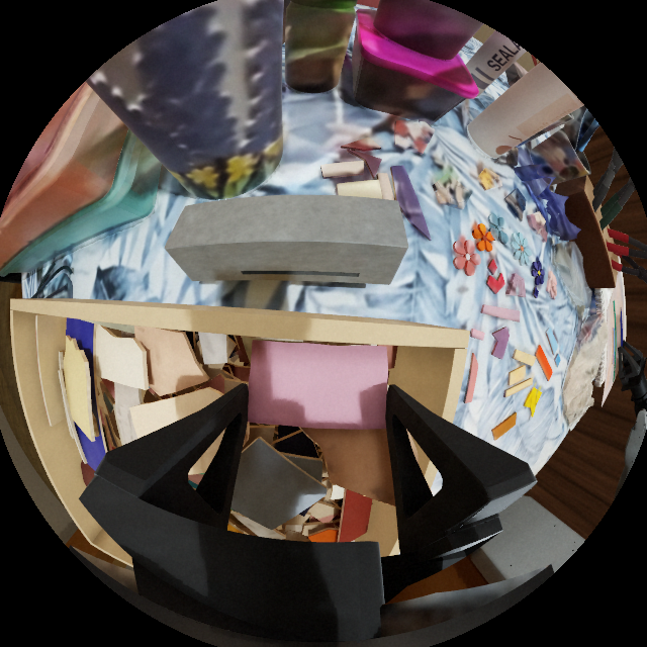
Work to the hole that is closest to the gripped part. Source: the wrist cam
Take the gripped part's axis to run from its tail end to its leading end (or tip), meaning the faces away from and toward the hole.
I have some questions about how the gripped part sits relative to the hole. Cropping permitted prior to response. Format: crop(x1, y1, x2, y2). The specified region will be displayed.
crop(220, 250, 500, 530)
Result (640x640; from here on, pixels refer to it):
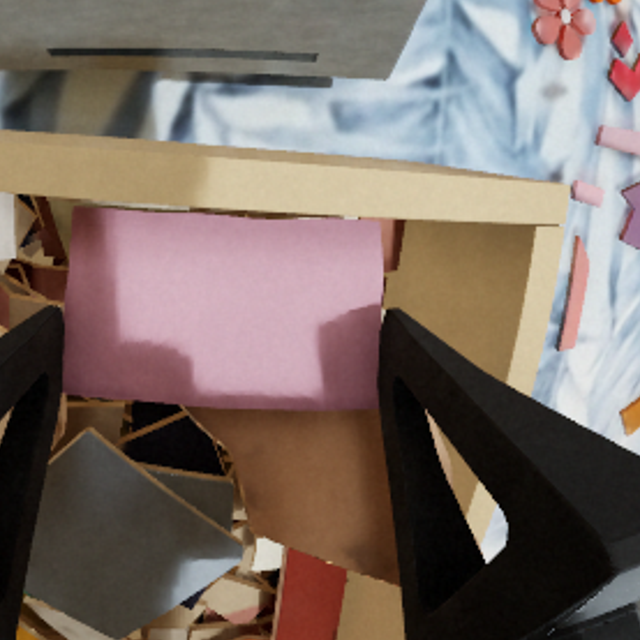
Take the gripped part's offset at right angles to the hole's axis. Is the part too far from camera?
No
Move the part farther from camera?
Yes
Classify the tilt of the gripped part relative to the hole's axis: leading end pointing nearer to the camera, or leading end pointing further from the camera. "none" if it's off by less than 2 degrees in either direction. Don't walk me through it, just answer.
Nearer
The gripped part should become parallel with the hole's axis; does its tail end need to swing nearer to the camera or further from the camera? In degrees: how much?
9 degrees nearer
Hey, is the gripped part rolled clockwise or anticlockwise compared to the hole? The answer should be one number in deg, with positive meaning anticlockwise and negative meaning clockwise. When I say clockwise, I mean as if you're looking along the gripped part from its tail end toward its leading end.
-1
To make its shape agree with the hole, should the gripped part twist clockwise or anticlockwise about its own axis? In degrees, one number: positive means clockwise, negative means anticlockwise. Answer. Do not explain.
-1
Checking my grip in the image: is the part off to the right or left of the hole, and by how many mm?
Right, 14.1 mm
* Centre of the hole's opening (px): [178, 52]
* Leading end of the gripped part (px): [226, 214]
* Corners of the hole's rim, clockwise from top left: [45, 48], [317, 53], [315, 62], [50, 56]
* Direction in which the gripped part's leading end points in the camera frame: [0.04, -0.98, 0.20]
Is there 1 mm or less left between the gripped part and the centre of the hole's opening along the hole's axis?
No
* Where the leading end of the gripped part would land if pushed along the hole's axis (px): [234, 51]
